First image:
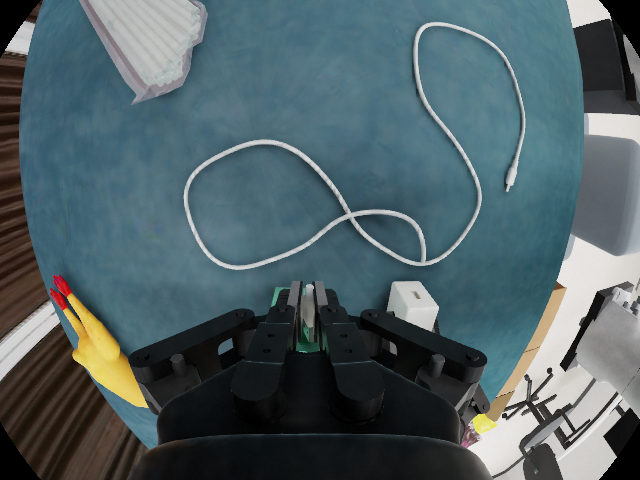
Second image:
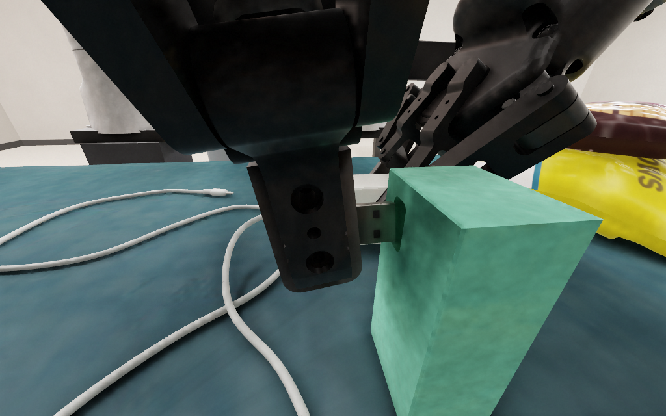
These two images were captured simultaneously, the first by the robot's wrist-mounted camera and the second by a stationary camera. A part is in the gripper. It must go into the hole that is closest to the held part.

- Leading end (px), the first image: (309, 335)
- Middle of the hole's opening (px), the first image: (305, 336)
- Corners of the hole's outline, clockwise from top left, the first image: (298, 328), (311, 328), (311, 345), (297, 344)
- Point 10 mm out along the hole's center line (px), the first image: (305, 324)
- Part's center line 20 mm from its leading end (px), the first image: (309, 310)
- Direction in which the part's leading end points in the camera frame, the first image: [-0.02, 0.95, 0.32]
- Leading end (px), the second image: (392, 221)
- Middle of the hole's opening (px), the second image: (397, 224)
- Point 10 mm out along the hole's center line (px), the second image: (364, 226)
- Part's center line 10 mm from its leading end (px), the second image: (361, 223)
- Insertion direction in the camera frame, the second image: [0.99, -0.05, 0.13]
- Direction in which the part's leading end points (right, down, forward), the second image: [0.99, -0.07, 0.14]
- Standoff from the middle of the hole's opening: 0.3 mm
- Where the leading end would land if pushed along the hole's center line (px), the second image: (393, 221)
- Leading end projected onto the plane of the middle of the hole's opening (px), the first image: (309, 336)
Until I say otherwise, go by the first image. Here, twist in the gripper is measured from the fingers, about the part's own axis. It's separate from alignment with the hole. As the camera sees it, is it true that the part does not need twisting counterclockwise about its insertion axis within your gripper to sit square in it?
Yes
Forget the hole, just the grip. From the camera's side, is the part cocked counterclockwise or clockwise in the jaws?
counterclockwise
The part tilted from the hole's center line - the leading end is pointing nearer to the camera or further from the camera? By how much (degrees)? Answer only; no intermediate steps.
0°
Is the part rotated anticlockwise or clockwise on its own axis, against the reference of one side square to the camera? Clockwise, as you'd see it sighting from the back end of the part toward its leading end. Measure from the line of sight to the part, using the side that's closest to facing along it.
Anticlockwise
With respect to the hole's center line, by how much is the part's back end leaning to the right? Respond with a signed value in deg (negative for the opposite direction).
-1
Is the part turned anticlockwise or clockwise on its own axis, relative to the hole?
Anticlockwise
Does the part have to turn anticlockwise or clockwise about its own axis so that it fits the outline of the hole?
Clockwise
